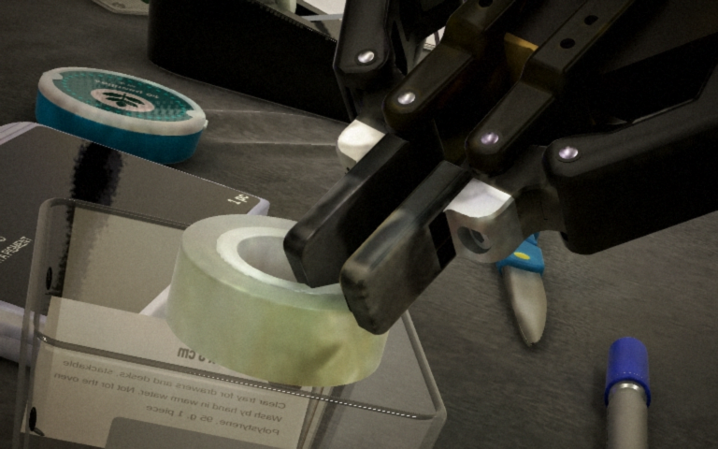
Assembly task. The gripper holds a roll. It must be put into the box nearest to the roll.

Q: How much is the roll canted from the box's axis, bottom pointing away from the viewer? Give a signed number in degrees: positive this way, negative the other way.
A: 3

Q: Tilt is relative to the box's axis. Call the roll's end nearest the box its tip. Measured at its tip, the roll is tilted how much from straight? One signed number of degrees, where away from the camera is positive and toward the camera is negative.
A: +3°

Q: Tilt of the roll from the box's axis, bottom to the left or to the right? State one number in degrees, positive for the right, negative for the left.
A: 1

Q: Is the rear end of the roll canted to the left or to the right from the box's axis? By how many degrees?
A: Left, 1 degree

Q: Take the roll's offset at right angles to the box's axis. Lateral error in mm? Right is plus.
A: 12.1 mm

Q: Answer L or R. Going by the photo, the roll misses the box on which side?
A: R

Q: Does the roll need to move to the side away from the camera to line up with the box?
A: Yes

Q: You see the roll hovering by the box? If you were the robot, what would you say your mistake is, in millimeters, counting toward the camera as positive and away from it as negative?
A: +22.4 mm

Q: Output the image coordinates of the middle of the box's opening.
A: (232, 298)

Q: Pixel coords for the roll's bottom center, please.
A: (273, 333)

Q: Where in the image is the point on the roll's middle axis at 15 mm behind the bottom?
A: (287, 277)

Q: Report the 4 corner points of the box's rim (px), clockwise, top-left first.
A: (51, 195), (387, 268), (443, 418), (33, 335)

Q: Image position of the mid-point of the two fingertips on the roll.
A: (332, 283)

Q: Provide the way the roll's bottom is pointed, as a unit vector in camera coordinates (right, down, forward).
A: [-0.24, 0.91, 0.34]

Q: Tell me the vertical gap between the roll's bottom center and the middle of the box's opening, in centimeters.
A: 0.25 cm

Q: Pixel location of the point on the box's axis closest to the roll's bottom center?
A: (234, 288)

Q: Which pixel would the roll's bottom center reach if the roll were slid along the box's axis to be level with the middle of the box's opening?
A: (270, 343)

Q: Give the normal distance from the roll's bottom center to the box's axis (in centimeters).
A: 2.55 cm
